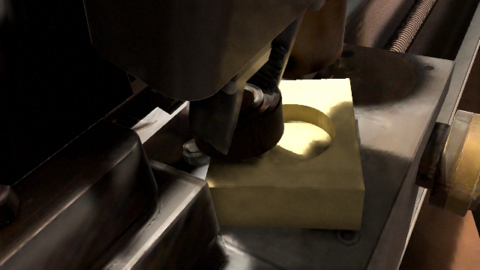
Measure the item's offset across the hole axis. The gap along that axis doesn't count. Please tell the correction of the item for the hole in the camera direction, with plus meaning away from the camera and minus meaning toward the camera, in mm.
+8.2 mm
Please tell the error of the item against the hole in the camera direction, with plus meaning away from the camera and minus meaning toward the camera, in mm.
-8.2 mm
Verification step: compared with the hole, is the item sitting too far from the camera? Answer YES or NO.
NO
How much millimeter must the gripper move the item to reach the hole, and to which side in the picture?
27.2 mm to the right
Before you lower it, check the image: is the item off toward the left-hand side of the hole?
Yes
